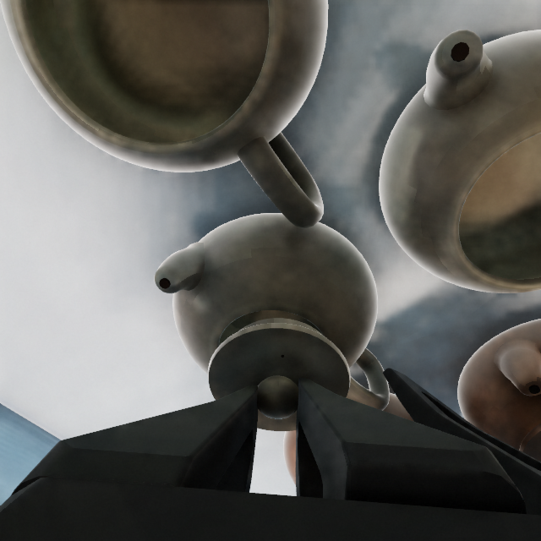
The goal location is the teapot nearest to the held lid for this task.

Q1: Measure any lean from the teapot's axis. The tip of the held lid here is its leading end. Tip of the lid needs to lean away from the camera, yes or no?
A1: No
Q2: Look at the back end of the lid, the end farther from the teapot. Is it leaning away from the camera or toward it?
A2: Toward it
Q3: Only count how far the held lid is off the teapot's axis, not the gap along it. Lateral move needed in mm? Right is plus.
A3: -2 mm
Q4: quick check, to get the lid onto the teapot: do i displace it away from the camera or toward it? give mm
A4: away from the camera, 6 mm
